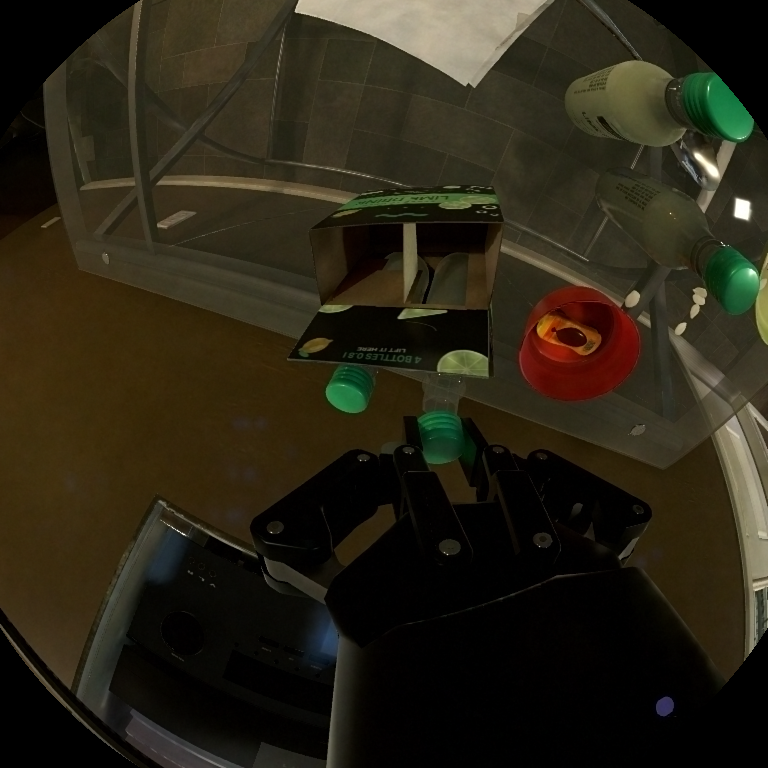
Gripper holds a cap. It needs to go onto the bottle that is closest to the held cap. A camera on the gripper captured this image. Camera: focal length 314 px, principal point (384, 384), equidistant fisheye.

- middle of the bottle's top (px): (439, 407)
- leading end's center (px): (437, 425)
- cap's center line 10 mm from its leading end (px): (439, 440)
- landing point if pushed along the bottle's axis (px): (440, 413)
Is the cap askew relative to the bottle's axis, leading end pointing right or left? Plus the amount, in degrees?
left, 14°
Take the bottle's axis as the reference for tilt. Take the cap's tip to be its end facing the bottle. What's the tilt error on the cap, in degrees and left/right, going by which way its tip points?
14° left
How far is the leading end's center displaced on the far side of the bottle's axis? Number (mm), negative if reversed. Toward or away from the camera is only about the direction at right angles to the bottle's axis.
4.6
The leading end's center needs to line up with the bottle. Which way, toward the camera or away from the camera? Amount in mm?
toward, 4.6 mm
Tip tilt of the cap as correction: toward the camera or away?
As correction, the tip should be tilted 4° toward the camera.
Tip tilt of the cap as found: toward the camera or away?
As found, the tip is tilted 4° away from the camera.
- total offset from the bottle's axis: 4.6 mm
